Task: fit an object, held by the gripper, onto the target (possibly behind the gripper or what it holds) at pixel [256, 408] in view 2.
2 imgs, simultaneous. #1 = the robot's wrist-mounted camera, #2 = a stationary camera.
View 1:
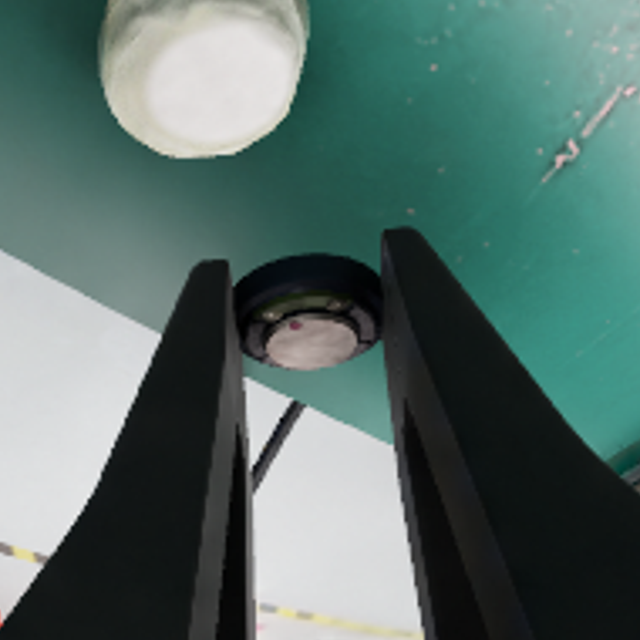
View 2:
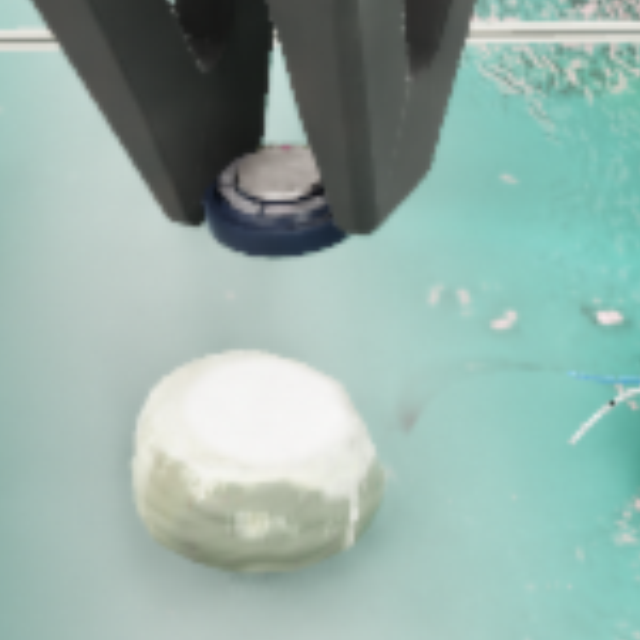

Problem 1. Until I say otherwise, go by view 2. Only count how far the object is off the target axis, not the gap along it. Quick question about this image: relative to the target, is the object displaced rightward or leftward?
It's displaced rightward.

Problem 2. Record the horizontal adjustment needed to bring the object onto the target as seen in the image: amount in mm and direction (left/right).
1.6 mm left

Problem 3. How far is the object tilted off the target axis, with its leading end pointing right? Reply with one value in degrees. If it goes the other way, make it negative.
9

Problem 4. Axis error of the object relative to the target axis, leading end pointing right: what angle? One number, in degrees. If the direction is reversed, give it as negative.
9

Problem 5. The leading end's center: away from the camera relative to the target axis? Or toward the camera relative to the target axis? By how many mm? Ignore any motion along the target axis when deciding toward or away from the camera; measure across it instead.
Toward, 5.4 mm

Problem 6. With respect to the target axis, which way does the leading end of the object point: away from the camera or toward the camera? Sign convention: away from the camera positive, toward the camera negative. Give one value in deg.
-2

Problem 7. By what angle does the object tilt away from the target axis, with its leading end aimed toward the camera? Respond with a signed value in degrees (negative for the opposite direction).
2

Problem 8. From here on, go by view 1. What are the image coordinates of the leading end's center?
(307, 303)

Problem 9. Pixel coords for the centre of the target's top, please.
(213, 93)

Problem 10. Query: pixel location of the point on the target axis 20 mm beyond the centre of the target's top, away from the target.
(247, 214)

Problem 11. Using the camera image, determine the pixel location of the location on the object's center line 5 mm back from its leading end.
(312, 345)

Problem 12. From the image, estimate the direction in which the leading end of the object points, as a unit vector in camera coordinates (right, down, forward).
[-0.06, -0.70, 0.72]

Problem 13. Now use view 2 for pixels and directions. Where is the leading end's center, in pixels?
(287, 212)

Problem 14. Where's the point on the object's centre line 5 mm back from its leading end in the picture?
(282, 169)

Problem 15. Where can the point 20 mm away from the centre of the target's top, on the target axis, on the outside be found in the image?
(267, 257)

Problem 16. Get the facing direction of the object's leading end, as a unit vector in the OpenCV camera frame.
[0.08, 0.82, 0.56]

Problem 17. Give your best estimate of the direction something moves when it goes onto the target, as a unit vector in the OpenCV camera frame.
[-0.07, 0.80, 0.60]

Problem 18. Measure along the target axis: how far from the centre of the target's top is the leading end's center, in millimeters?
29.4 mm

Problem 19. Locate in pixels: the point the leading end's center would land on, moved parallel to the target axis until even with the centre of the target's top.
(268, 442)

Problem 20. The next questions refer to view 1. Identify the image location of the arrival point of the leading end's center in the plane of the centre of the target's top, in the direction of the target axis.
(248, 113)

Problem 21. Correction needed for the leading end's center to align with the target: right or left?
Left

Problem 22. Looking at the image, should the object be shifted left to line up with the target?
Yes
